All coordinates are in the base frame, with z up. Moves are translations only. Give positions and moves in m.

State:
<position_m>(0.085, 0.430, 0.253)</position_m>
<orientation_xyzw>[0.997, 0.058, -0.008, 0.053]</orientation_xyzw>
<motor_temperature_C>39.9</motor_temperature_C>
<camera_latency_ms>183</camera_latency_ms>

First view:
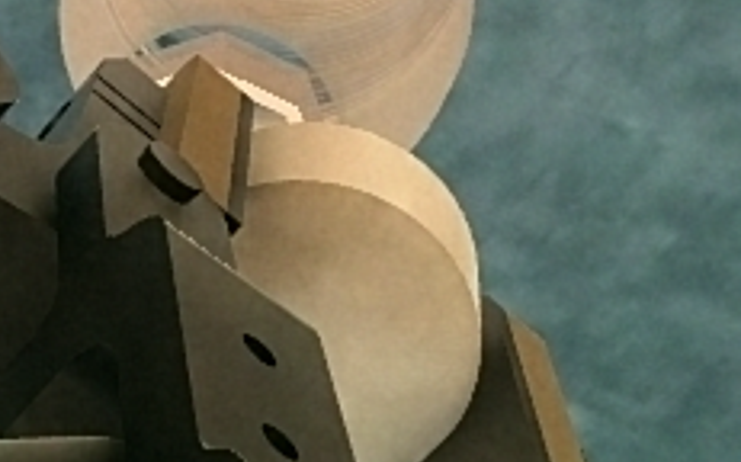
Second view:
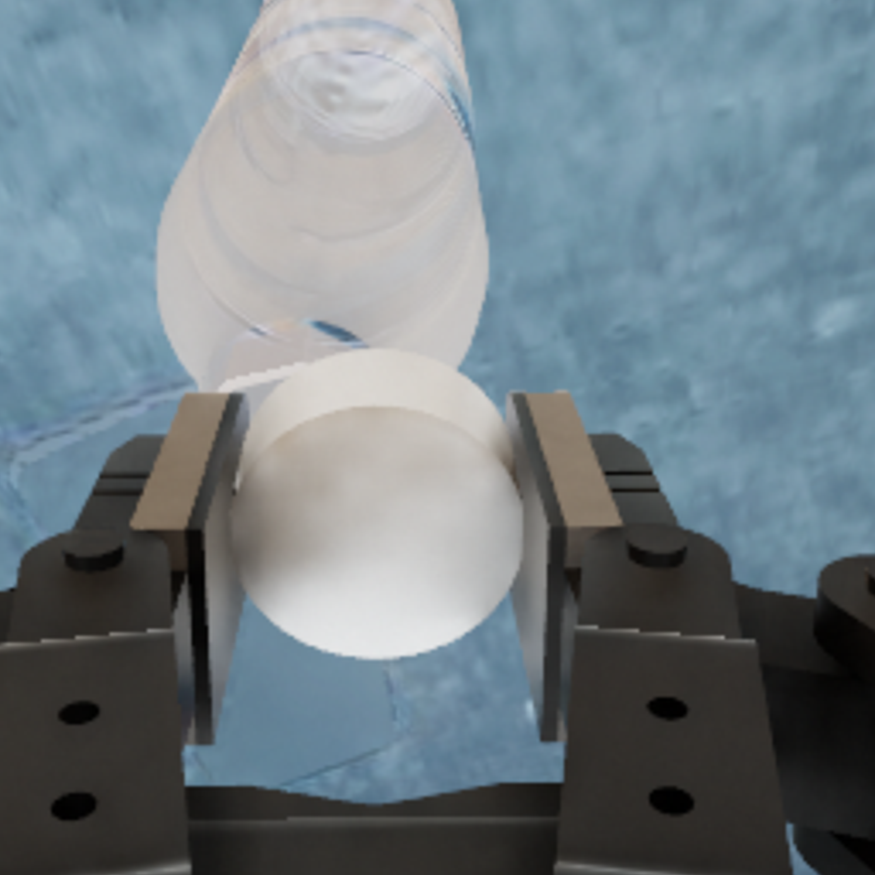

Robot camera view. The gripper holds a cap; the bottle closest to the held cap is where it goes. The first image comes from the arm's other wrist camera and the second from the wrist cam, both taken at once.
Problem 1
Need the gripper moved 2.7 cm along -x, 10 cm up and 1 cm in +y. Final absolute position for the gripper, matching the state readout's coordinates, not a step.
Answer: (0.058, 0.440, 0.353)

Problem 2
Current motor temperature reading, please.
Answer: 39.9 C
